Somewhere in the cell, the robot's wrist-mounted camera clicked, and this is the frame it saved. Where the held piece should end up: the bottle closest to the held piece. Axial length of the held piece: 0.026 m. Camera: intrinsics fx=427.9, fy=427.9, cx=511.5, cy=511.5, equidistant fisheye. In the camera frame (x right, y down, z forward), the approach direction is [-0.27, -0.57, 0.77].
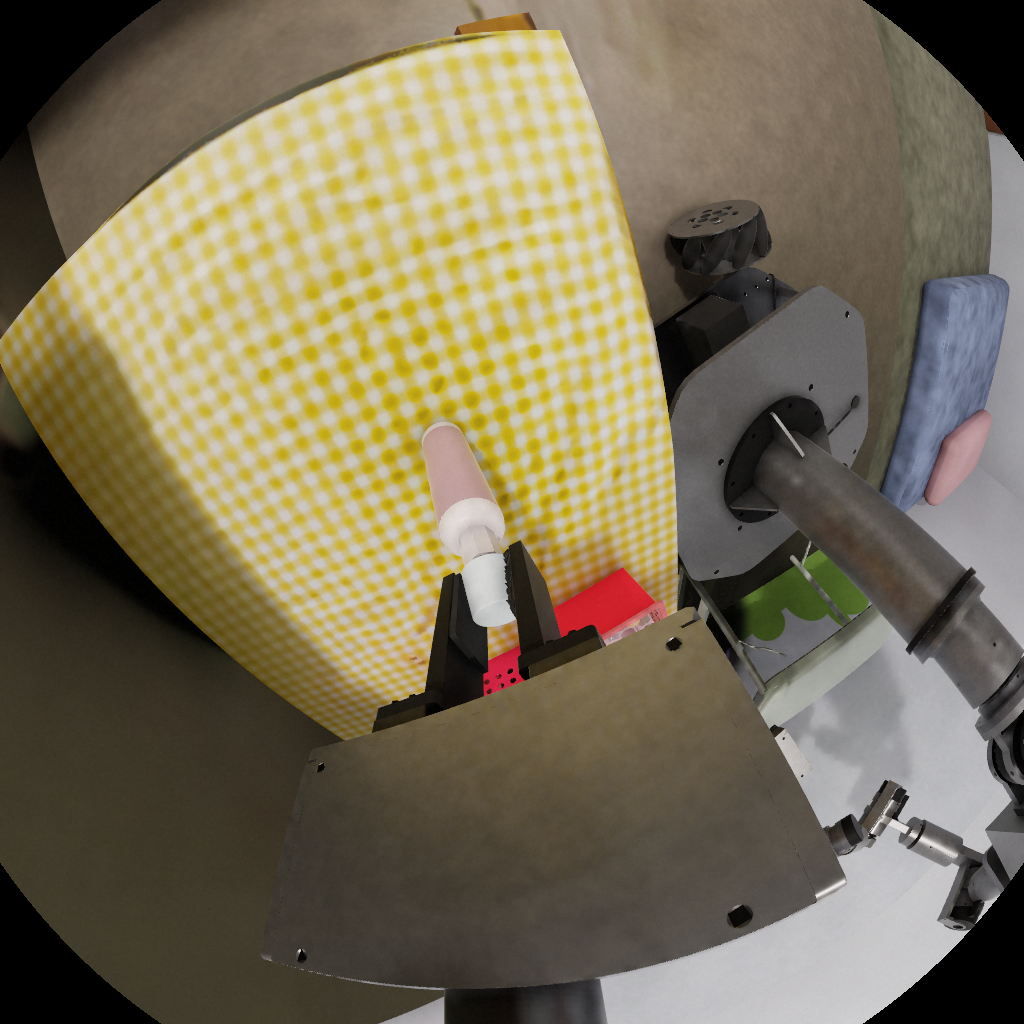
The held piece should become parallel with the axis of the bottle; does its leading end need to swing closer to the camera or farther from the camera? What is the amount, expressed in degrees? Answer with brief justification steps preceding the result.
If it were straight, the held piece would be seen about 45° from end-on
It's seen about 58° from end-on
Its back end leans 58 - 45 = 13° farther from the camera, so its leading end points closer to the camera
Answer: farther, 13°
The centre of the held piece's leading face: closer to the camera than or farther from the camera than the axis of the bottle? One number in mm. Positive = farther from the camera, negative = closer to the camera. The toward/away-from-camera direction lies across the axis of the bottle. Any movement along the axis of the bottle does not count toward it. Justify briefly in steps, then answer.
Leading end at [487, 568], bottle at [485, 566]
Gap along the axis ≈ 4.2 mm
Pushed straight on, it lands at [485, 563]
Its miss has a component of 3.6 px closer to the camera
Scale that way ≈ 1.42 px/mm
Offset = 3.6 / 1.42 = 2.5 mm
Answer: -2.5
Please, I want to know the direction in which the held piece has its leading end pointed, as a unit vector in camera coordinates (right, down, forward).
[-0.27, -0.74, 0.62]
